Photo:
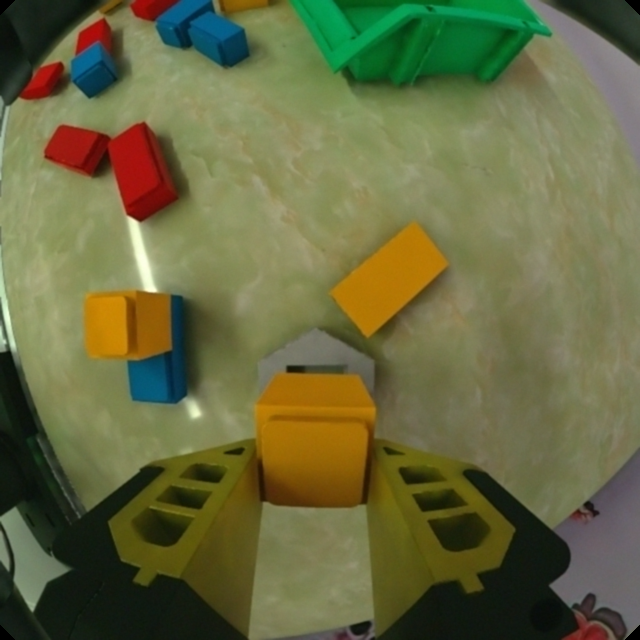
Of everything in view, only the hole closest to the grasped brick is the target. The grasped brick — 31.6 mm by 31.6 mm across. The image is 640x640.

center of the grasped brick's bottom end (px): x=316, y=413
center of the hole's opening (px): x=317, y=395
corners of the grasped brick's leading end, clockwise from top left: x=275, y=372, x=358, y=374, x=354, y=449, x=276, y=447
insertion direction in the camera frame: [-0.06, -0.03, 1.00]
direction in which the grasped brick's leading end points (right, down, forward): [0.00, -0.05, 1.00]
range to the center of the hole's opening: 16.4 cm
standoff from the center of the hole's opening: 44 mm
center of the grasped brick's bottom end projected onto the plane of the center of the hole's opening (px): x=312, y=385
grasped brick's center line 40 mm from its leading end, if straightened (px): x=323, y=461
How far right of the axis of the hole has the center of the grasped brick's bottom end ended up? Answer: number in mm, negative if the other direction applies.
-2
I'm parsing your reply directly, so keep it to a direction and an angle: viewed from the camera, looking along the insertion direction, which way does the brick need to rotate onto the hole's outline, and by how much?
counterclockwise 2°
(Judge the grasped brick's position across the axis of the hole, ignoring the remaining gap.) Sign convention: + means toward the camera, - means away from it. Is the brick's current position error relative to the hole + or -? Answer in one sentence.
The error is +.
